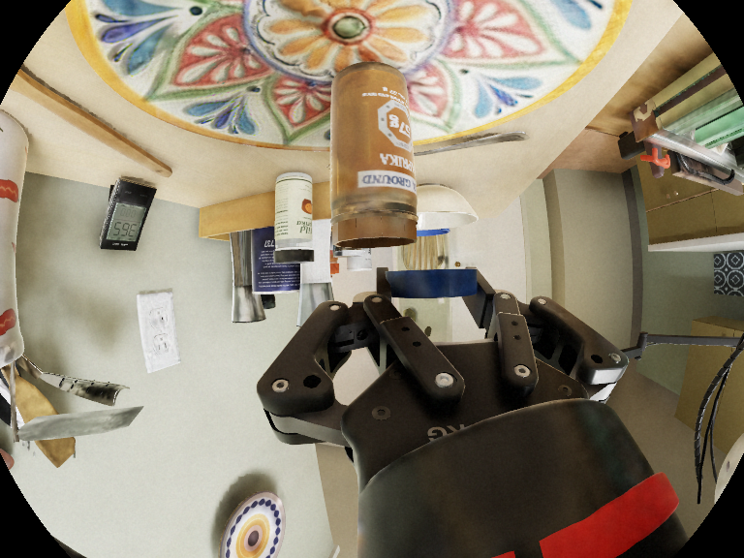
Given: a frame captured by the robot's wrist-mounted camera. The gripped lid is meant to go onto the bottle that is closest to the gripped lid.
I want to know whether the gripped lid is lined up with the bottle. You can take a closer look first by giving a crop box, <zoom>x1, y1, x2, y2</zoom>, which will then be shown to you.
<zoom>310, 160, 590, 440</zoom>
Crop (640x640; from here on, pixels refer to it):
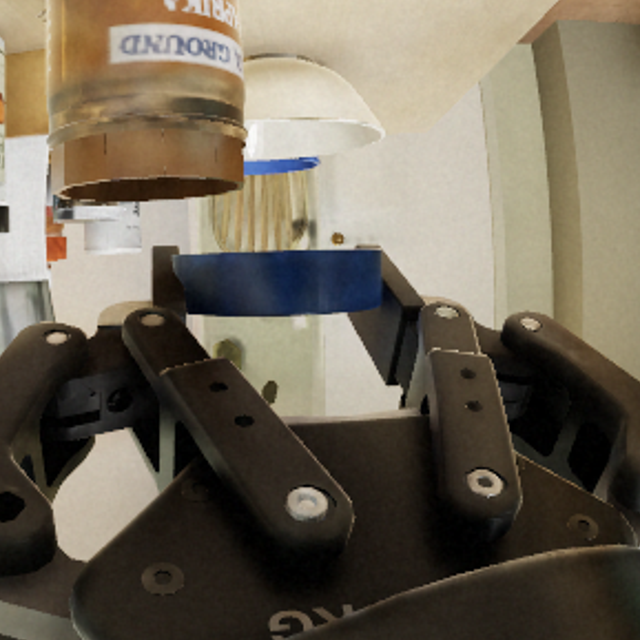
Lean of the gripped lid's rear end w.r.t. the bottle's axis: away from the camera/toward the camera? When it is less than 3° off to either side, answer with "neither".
neither
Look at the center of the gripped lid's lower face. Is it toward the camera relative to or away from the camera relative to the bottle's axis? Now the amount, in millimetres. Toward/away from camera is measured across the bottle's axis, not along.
Hard to tell from this view: somewhere between 2.0 mm away and 17.0 mm away. I'd look again from closer, or from another side.
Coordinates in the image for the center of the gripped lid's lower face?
(276, 252)
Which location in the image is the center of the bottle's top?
(149, 192)
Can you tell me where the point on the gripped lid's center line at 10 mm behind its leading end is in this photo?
(278, 293)
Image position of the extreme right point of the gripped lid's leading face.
(378, 249)
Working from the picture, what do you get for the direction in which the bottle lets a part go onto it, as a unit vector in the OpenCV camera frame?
[-0.04, -1.00, -0.01]
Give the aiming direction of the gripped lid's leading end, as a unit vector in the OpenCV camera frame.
[-0.03, -1.00, -0.01]
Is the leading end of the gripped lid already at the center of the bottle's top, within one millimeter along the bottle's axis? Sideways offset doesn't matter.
No
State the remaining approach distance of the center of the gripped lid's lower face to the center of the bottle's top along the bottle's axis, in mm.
14.9 mm
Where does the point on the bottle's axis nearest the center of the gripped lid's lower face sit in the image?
(152, 256)
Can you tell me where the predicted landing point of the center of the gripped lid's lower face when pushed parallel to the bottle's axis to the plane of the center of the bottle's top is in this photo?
(273, 190)
